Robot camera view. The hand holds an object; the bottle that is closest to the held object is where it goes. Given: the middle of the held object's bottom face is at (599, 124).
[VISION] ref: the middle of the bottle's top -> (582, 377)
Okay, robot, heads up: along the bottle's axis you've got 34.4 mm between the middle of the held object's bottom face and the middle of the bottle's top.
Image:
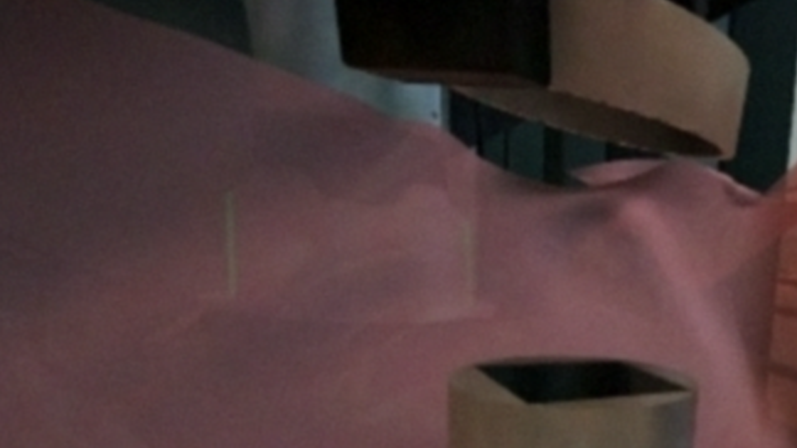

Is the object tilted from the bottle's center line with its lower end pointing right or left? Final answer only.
Left
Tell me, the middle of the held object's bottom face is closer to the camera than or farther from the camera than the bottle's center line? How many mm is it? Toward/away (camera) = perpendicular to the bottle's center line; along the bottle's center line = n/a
Farther, 12.2 mm
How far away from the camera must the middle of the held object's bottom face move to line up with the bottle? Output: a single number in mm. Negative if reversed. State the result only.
-12.2
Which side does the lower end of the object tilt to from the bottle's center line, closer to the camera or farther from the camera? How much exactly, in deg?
Farther, 4 degrees
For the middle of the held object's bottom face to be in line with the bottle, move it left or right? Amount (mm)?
Left, 0.5 mm
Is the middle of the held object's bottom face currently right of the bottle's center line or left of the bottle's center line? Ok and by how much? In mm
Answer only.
Right, 0.5 mm
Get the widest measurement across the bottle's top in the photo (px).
251 px
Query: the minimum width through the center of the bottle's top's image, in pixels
53 px
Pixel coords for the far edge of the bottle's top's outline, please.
(584, 356)
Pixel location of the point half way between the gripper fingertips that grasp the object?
(569, 126)
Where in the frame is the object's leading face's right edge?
(730, 158)
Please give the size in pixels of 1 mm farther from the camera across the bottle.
1.7
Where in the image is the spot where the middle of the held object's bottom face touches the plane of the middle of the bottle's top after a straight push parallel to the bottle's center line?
(587, 360)
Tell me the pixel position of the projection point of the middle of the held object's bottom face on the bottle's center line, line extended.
(596, 102)
